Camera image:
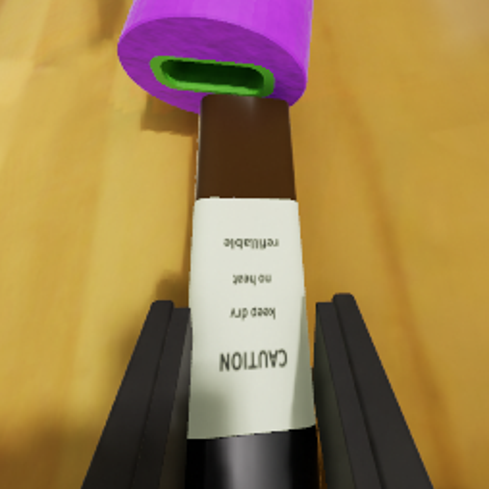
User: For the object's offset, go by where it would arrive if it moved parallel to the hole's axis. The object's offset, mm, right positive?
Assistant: 9.7 mm
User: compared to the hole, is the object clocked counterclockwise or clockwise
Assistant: clockwise
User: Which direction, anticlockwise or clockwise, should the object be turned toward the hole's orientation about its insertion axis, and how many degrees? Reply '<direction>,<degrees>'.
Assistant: anticlockwise,13.2
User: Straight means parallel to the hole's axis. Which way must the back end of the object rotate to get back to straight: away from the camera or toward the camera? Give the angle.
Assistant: Away from the camera, 3.7°
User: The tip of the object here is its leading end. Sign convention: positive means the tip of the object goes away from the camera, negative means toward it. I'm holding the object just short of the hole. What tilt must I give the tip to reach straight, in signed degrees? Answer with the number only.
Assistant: -3.7
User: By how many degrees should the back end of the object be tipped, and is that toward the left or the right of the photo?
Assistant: 8.5°, toward the left.
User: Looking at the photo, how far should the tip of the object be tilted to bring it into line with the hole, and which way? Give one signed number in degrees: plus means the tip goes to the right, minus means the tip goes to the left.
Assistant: 8.5°
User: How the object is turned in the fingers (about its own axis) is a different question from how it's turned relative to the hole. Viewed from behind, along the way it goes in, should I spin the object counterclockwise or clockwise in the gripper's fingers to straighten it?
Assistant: counterclockwise
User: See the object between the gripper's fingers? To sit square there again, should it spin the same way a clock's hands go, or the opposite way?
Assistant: It should spin the opposite way to a clock's hands, by 11.2°.
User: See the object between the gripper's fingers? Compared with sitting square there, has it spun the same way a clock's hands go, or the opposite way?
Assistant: It has spun the same way as a clock's hands, by 11.2°.
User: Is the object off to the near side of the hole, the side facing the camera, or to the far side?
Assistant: far
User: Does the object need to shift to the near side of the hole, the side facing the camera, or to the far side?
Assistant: near
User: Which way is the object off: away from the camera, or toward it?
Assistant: away
